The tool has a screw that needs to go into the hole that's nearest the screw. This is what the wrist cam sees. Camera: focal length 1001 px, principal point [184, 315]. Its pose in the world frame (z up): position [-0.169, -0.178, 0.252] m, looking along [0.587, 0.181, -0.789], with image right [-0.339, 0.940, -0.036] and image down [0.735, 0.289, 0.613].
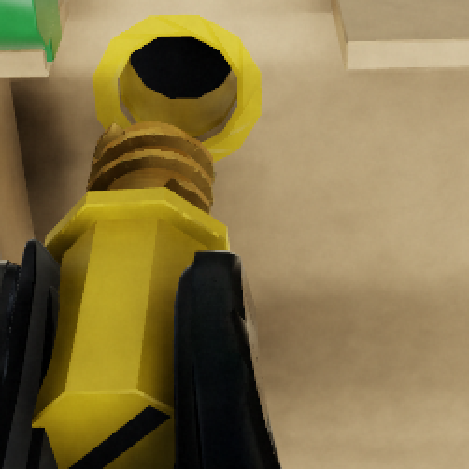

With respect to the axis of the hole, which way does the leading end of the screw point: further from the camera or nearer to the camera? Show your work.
If it were straight, the screw would be seen about 29° from end-on
It's seen about 38° from end-on
Its back end leans 38 - 29 = 9° further from the camera, so its leading end points nearer to the camera
=> Nearer

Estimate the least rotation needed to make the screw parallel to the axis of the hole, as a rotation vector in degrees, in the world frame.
[1, -9, 0]

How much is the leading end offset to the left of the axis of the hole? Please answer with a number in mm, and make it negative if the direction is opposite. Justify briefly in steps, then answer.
Leading end at [155, 159], hole at [177, 96]
Gap along the axis ≈ 17.8 mm
Pushed straight in, it lands at [161, 105]
Its miss has a component of 14.8 px to the left
Scale that way ≈ 6.16 px/mm
Offset = 14.8 / 6.16 = 2.4 mm
=> 2.4

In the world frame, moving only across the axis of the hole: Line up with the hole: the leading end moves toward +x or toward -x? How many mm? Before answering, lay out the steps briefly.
Move to the right ≈ 2.4 mm, along [-0.23, 0.97, 0.00]
Move further from the camera ≈ -2.0 mm, along [0.97, 0.23, 0.00]
x: 2.4 × -0.23 + -2.0 × 0.97 = -2.5 mm
=> -x, 2.5 mm

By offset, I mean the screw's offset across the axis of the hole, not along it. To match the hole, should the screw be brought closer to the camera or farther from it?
Closer

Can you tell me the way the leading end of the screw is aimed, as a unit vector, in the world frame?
[-0.16, -0.03, -0.99]

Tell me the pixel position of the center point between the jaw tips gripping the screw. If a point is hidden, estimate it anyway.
[122, 288]

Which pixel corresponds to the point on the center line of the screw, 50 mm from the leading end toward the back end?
[118, 429]

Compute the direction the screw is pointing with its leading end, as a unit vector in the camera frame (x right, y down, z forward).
[0.06, -0.73, 0.68]

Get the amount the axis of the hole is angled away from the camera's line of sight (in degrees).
26°
